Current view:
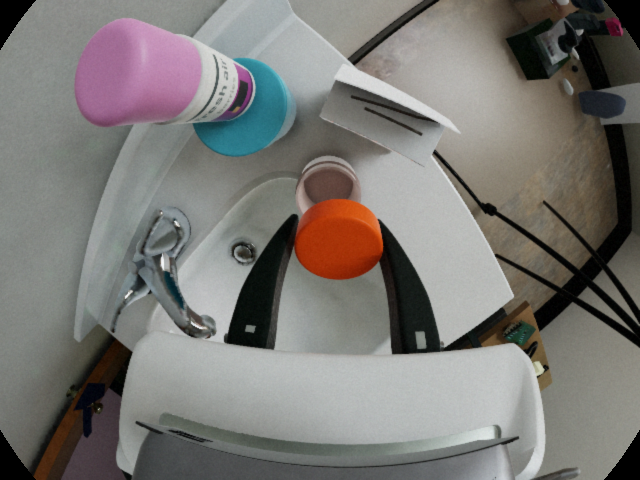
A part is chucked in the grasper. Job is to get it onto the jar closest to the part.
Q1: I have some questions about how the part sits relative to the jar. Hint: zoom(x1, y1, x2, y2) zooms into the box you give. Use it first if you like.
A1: zoom(250, 150, 400, 300)
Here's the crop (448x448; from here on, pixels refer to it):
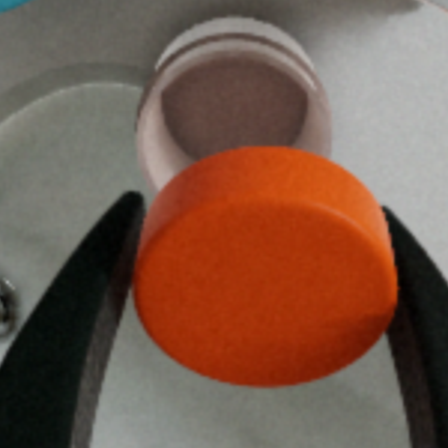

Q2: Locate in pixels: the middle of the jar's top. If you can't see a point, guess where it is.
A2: (233, 145)

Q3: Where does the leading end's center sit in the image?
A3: (265, 250)

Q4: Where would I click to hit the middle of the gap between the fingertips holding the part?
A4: (264, 228)

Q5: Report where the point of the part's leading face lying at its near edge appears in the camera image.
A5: (261, 145)

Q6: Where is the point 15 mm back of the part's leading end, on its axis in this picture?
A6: (264, 297)

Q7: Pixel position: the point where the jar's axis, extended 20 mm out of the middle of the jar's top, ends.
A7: (233, 170)

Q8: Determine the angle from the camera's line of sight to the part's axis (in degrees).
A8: 40.3°

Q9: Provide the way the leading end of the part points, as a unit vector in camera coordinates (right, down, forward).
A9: [0.06, -0.66, 0.74]

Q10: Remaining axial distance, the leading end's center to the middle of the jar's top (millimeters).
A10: Hard to tell from this far: probably 26 to 47 mm. A closer look would help.

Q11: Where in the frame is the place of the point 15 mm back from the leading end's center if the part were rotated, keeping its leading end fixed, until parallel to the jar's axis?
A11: (267, 280)

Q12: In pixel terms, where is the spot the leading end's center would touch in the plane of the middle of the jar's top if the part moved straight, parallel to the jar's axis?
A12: (260, 195)

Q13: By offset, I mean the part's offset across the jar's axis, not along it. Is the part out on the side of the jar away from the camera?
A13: Yes

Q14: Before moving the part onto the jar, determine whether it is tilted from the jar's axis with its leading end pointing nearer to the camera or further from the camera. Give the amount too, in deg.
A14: Nearer, 15.6°

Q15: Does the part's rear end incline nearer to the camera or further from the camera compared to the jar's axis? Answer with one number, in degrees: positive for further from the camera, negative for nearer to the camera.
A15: +15.6
